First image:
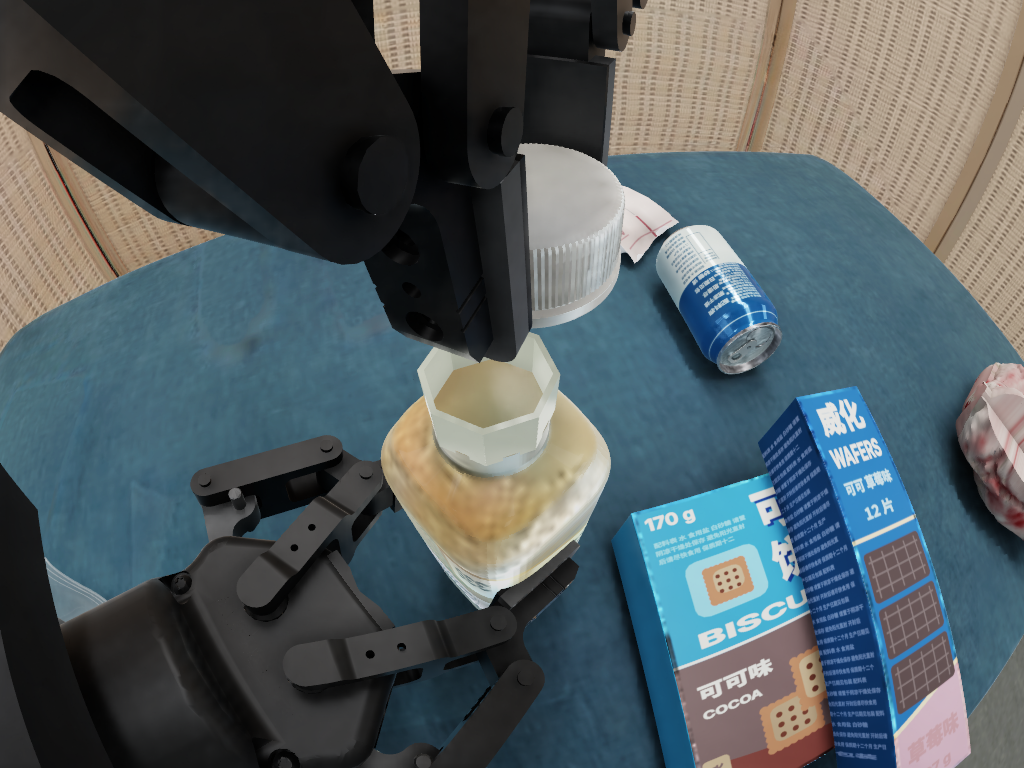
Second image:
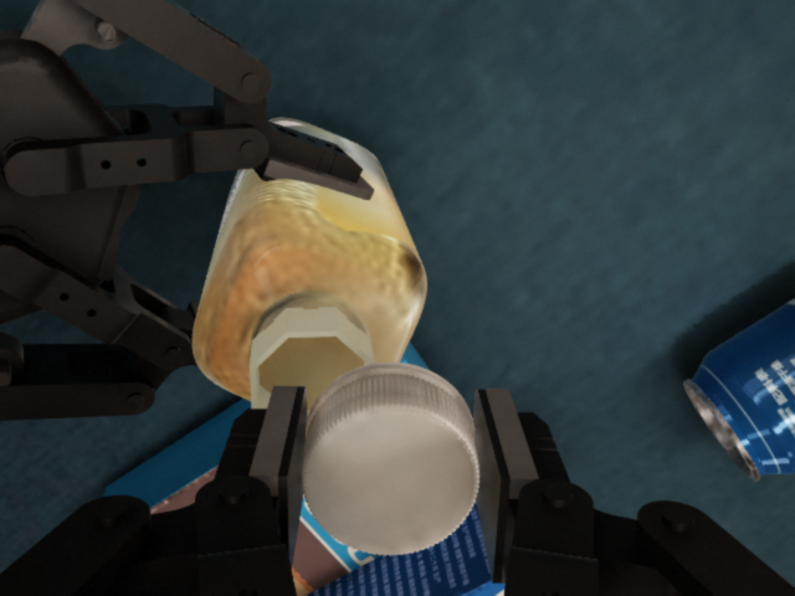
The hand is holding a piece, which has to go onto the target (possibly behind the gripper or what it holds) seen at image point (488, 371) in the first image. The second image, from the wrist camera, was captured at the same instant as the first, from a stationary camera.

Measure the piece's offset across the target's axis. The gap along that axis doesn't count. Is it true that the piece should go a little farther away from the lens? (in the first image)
No
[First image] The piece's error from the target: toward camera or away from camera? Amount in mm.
Away from camera, 13.2 mm.
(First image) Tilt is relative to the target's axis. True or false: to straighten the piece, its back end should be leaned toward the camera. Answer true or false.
false
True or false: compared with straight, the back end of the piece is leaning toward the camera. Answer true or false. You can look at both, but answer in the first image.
true
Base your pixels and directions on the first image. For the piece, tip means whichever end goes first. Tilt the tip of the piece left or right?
Left
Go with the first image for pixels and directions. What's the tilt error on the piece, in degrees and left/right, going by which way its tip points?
3° right
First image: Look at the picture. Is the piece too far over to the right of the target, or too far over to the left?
right
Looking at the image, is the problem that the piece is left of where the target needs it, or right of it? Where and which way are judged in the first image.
It's right of it.
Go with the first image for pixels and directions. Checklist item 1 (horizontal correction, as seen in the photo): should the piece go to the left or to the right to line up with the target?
Left
